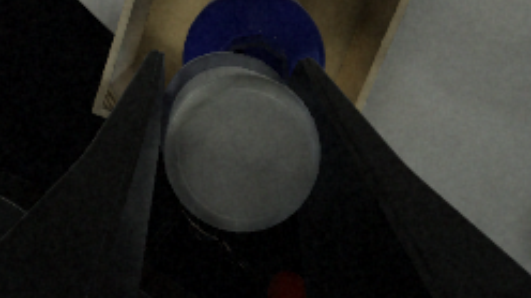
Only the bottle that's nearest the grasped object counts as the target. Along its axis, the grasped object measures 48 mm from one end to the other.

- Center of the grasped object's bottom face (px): (222, 114)
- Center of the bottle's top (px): (252, 78)
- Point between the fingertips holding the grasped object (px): (224, 64)
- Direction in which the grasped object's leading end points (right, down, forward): [-0.03, 0.01, 1.00]
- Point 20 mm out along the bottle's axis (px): (252, 97)
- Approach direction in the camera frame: [0.10, -0.19, 0.98]
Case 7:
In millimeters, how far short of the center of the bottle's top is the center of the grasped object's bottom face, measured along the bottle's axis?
Hard to tell from nearly end-on: probably 29 to 45 mm. A side view would help.
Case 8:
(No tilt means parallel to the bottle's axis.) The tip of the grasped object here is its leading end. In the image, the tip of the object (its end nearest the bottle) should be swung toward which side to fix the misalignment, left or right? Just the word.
right
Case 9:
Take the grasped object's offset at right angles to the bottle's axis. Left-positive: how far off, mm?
7 mm
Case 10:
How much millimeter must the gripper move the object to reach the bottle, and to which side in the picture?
7 mm to the right
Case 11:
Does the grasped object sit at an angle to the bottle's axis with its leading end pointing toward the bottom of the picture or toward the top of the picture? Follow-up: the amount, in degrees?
11 degrees down
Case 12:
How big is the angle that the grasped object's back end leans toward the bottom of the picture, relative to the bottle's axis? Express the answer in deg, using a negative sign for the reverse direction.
-11
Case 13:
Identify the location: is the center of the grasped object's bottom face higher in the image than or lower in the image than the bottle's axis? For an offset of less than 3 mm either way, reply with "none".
none
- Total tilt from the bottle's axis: 14 degrees
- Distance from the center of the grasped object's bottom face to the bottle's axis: 7 mm
